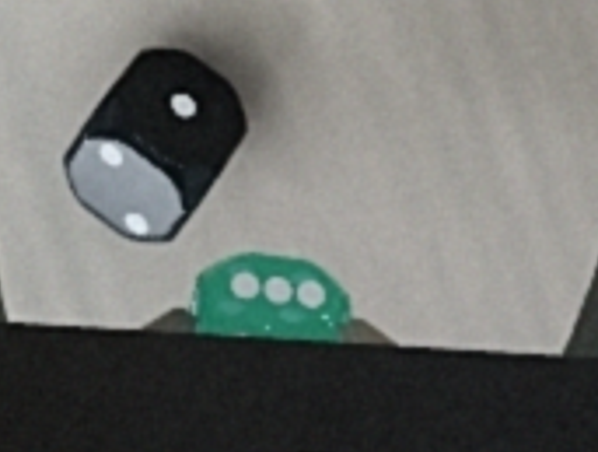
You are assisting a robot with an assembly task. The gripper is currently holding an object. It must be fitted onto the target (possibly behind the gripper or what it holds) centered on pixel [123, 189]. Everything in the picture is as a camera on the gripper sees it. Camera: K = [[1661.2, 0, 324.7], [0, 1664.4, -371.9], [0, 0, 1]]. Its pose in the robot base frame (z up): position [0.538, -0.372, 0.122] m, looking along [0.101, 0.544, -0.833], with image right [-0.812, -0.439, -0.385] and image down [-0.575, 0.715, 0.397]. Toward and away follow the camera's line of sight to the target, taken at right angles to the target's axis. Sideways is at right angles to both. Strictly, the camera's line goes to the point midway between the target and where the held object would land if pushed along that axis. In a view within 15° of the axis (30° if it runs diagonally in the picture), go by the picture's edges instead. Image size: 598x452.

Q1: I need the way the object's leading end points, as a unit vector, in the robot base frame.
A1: [0.40, 0.01, -0.92]
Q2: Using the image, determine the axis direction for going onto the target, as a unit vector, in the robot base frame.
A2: [0.00, 0.00, -1.00]
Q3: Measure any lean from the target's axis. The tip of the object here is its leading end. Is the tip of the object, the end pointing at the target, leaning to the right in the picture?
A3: No
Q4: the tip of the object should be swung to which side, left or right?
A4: right
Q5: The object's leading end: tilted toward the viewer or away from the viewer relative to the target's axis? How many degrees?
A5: toward, 1.0°
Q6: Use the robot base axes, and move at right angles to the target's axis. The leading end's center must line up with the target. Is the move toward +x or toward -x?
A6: +x
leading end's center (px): [267, 292]
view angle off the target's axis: 52.1°
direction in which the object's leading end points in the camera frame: [0.03, -0.59, 0.81]
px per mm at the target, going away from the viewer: 6.6
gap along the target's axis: 4.4 mm
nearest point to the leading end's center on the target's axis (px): [101, 220]
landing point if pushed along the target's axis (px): [286, 258]
